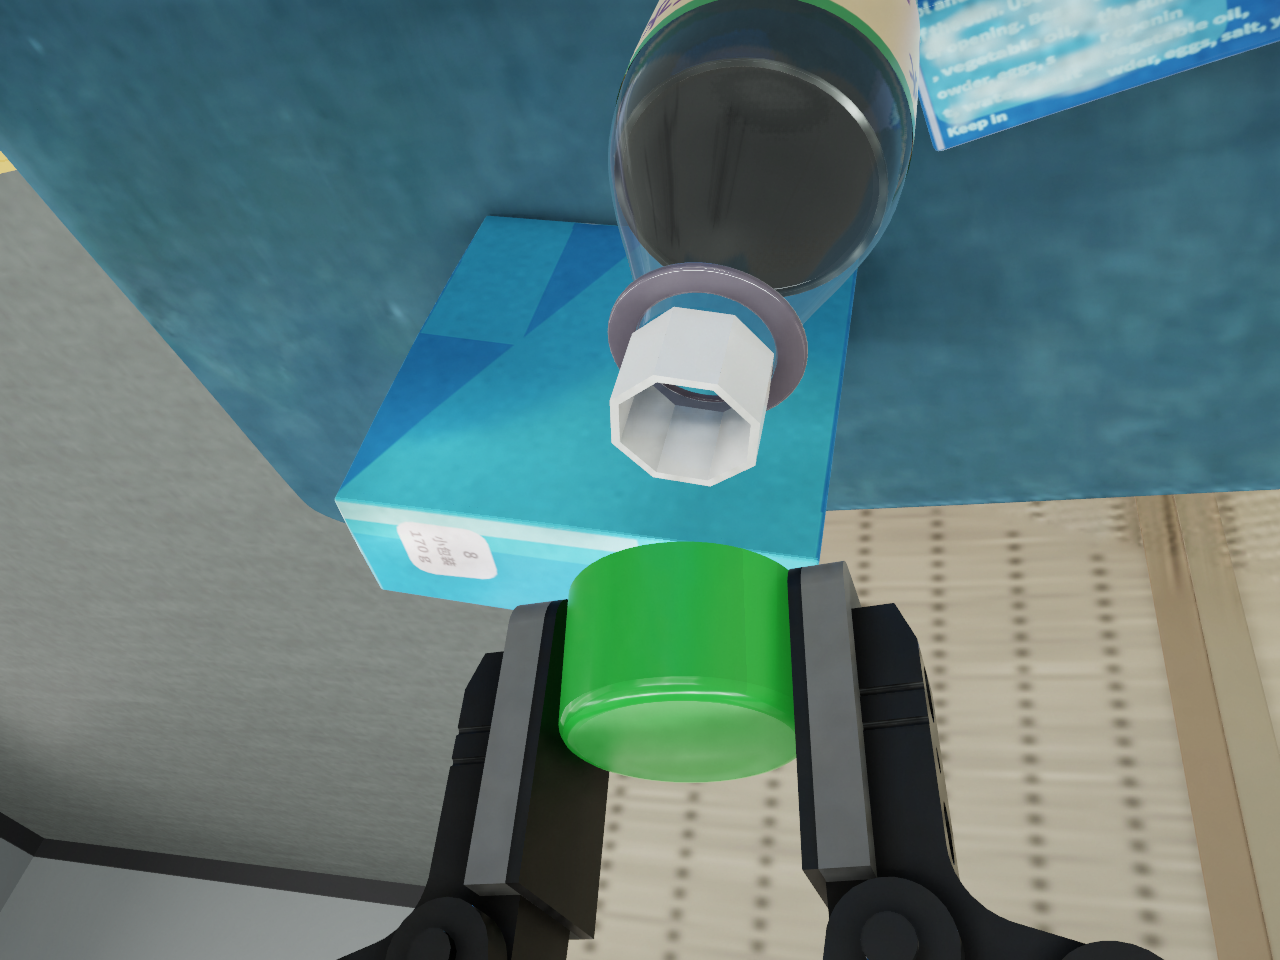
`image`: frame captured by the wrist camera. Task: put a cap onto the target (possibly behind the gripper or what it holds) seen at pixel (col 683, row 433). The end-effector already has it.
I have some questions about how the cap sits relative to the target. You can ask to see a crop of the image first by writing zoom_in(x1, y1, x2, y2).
zoom_in(470, 290, 1100, 920)
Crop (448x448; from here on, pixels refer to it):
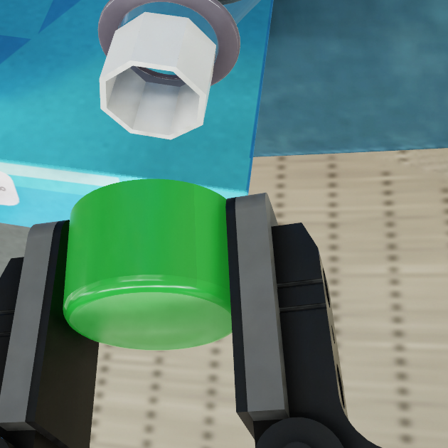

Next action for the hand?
Swing the cap's back end 11° left and 4° toward the camera, pivoting on its leading end. Shift the cap 6 mm left and 7 mm away from the camera. Then slide it straight on.
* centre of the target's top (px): [151, 101]
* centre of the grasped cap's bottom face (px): [153, 222]
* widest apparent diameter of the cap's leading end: 168 px
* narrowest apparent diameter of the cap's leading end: 80 px
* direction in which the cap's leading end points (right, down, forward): [0.03, -0.82, 0.57]
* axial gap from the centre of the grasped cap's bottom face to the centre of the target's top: 35 mm
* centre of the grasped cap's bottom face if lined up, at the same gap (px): [117, 232]
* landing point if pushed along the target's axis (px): [184, 88]
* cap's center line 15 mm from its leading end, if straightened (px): [136, 295]
